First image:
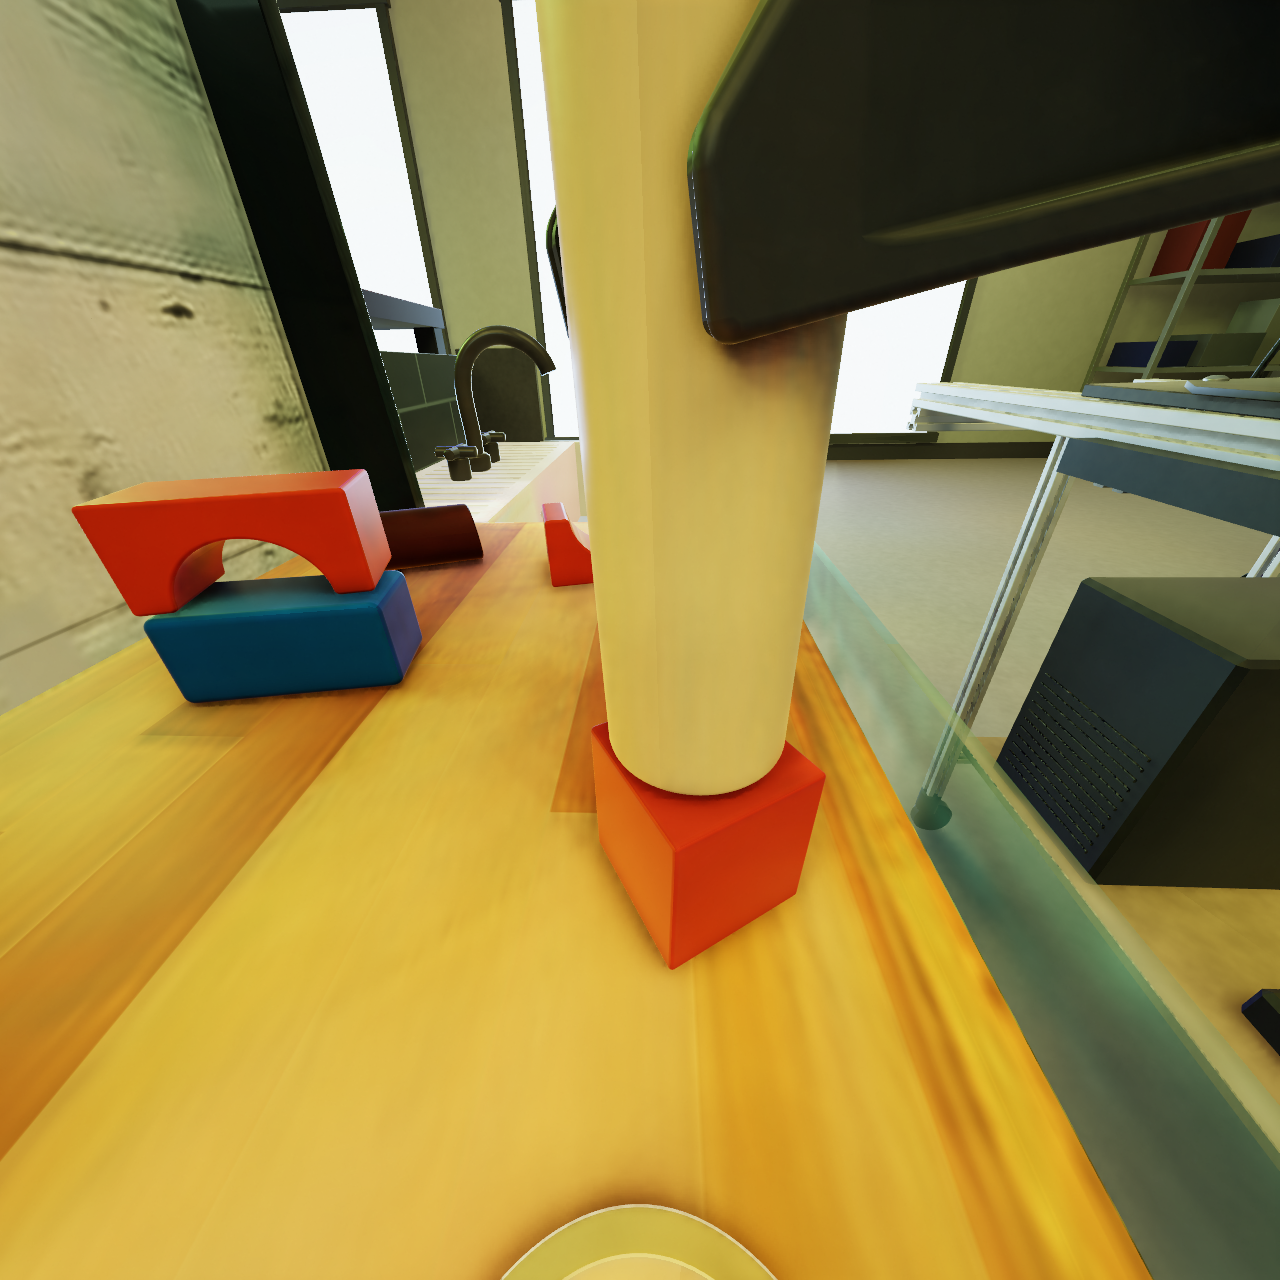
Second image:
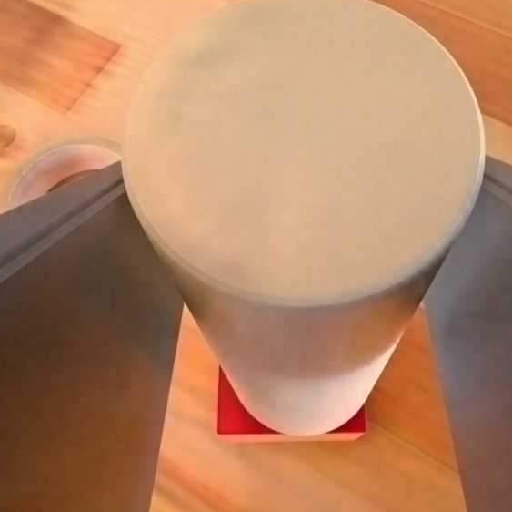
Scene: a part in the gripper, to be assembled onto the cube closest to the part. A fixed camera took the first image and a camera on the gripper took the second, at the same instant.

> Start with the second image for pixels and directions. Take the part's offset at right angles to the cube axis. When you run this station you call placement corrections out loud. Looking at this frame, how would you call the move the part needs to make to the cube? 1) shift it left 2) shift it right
1
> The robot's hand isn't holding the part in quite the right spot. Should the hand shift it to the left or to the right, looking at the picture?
It should shift it to the left.
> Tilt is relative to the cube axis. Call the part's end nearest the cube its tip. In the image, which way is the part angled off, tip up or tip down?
Tip down
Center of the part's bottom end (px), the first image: x=695, y=730
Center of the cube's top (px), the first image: x=701, y=748
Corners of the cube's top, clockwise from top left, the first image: x=588, y=726, x=718, y=680, x=830, y=773, x=675, y=851
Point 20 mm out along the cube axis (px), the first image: x=707, y=644
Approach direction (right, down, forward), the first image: [0.02, 0.86, 0.50]
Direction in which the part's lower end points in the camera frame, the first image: [0.04, 0.86, 0.52]
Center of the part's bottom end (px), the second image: x=301, y=357
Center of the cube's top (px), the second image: x=290, y=357
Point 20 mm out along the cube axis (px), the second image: x=288, y=337
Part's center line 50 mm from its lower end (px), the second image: x=301, y=278
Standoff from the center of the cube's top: 2.0 mm
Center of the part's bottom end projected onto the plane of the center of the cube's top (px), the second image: x=301, y=358
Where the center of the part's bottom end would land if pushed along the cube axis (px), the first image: x=694, y=739
